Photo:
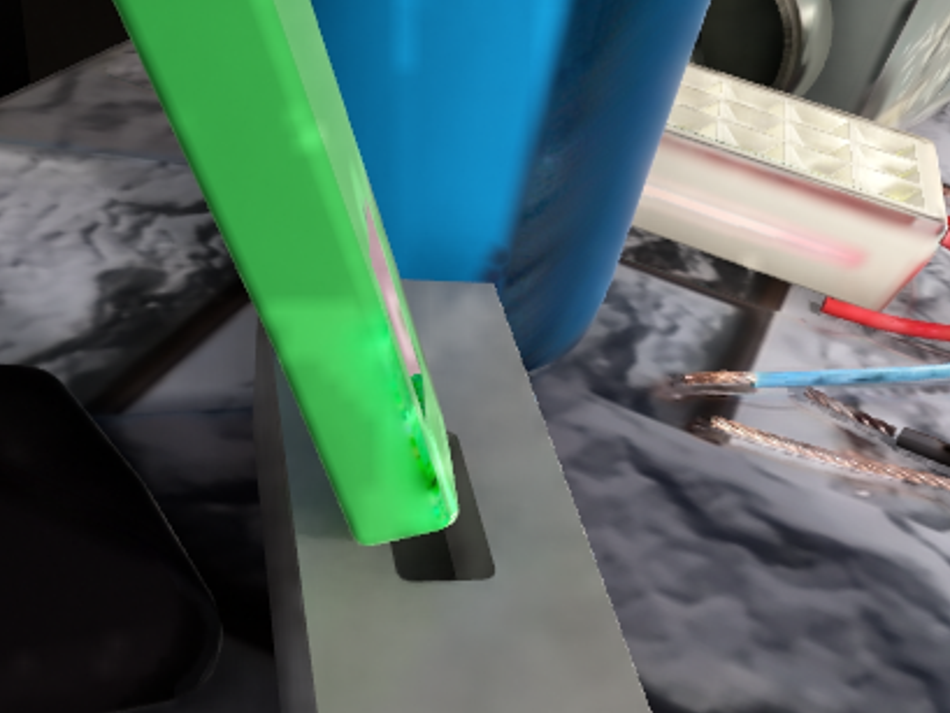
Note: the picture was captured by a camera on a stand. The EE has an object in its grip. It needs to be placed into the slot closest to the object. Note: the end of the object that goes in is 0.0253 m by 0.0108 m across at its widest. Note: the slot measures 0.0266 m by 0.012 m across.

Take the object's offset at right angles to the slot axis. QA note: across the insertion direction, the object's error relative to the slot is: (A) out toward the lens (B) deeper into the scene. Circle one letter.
A
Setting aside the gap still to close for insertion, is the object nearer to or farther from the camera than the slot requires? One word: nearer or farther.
nearer
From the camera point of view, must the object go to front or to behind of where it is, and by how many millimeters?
To behind, 4.0 mm
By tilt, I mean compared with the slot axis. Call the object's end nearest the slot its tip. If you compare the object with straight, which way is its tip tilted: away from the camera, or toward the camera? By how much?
Away from the camera, 5.0 degrees
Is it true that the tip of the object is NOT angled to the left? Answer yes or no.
yes
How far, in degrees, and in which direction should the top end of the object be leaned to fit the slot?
22.7° to the right
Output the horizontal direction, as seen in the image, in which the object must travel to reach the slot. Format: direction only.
right
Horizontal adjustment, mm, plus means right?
1.6 mm
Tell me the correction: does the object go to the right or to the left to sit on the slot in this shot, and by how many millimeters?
To the right, 1.6 millimeters
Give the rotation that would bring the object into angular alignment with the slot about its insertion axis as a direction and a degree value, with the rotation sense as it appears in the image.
anticlockwise 5.7 deg
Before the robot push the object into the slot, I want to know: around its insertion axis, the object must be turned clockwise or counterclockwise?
Counterclockwise
